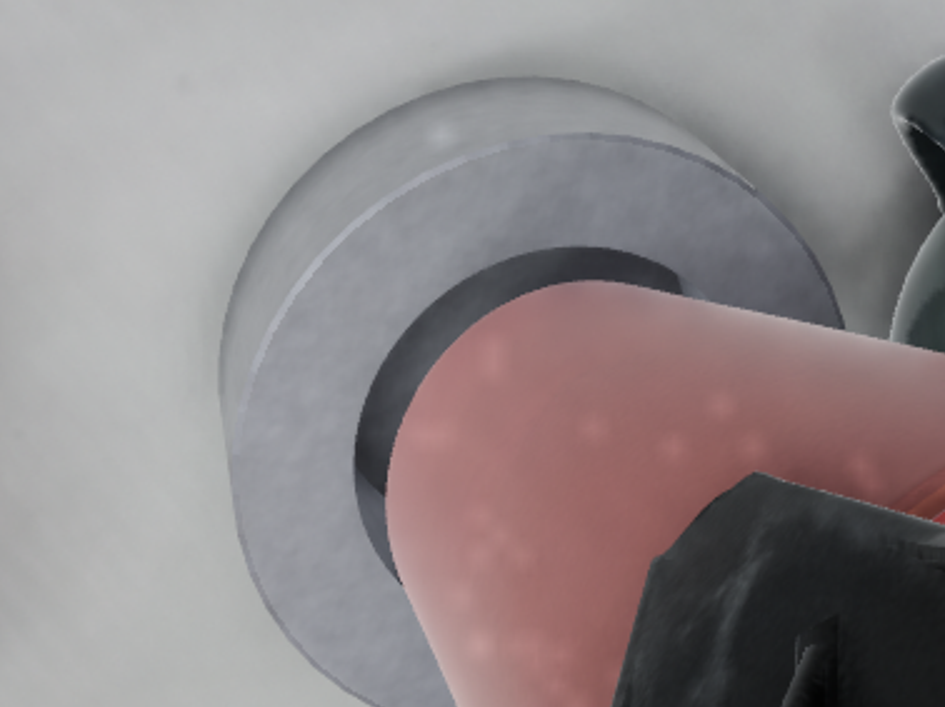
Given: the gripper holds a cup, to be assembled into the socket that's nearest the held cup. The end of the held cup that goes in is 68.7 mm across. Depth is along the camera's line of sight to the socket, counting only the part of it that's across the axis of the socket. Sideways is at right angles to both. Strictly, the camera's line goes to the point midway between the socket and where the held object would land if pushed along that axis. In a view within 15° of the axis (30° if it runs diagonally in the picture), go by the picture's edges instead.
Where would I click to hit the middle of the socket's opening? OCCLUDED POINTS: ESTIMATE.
(560,443)
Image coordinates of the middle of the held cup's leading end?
(570,470)
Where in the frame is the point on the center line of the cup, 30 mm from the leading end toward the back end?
(647,533)
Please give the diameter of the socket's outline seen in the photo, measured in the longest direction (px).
420 px
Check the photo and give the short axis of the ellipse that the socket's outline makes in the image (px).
364 px
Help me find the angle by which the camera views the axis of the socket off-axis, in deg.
29°
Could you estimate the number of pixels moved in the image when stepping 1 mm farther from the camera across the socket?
5.2
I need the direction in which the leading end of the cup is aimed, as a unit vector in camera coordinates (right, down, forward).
[-0.42, -0.02, 0.91]
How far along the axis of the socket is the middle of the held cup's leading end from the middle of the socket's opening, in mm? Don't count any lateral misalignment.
25.5 mm
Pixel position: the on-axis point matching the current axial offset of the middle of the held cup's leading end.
(598,512)
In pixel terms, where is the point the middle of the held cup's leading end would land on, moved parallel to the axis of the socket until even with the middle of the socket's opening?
(533,403)
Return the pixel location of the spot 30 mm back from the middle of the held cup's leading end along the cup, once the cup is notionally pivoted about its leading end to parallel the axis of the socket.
(621,566)
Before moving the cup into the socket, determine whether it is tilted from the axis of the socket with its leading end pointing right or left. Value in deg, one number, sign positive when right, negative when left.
-10
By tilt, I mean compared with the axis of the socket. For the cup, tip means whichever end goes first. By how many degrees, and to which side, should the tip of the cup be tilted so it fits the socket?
10° to the right
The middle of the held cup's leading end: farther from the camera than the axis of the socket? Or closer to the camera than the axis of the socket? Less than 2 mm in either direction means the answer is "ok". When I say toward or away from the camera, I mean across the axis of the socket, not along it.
closer
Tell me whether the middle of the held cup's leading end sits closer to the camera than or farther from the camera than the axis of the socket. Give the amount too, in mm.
closer, 9.1 mm
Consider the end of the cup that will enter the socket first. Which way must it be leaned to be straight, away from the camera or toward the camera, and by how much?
Toward the camera, 4°
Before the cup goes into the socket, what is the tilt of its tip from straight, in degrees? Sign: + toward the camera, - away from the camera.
-4°
